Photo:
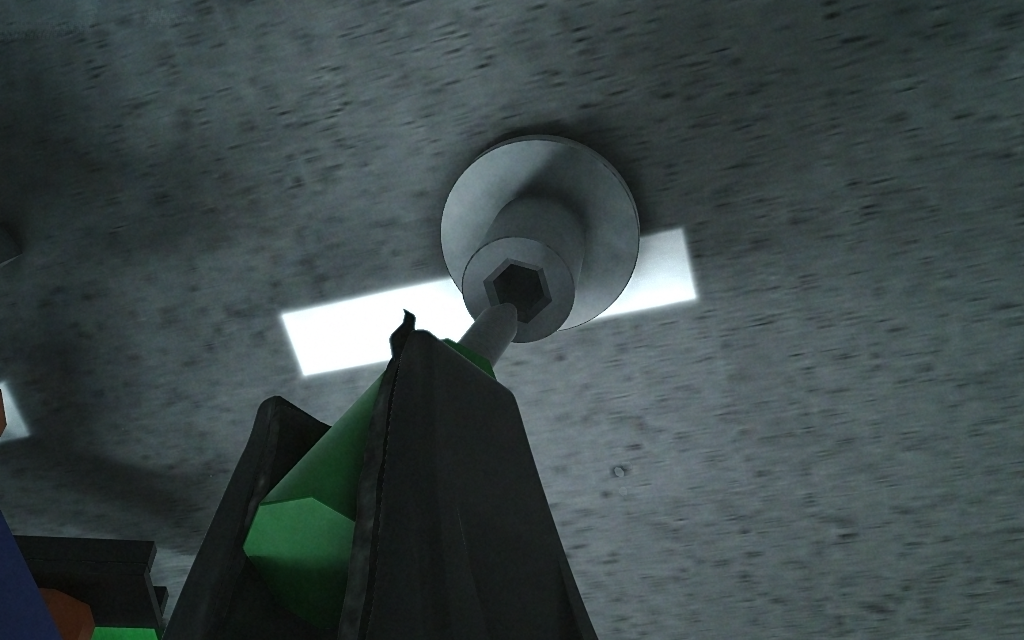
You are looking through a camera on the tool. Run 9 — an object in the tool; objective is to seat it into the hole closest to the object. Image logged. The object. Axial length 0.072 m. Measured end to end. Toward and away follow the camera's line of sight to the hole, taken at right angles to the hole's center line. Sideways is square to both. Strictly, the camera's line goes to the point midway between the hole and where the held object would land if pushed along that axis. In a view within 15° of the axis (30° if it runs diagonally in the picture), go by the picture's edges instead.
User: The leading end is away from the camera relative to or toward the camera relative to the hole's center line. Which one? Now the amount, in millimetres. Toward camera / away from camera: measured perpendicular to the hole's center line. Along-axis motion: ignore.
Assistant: toward, 1 mm

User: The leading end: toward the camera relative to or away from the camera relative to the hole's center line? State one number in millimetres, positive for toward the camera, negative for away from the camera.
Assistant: 1

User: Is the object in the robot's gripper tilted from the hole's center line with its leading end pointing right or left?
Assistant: right

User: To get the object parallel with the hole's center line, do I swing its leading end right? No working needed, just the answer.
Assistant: no

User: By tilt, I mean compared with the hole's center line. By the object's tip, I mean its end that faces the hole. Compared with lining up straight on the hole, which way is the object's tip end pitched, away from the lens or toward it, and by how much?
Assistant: Toward the lens, 3°

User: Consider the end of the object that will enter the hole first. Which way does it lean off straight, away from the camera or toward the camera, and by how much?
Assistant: Toward the camera, 3°
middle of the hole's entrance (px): (517,291)
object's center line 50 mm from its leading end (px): (399,455)
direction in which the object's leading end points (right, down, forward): [0.27, -0.37, 0.89]
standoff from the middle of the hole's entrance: 12 mm
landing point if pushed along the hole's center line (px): (518,286)
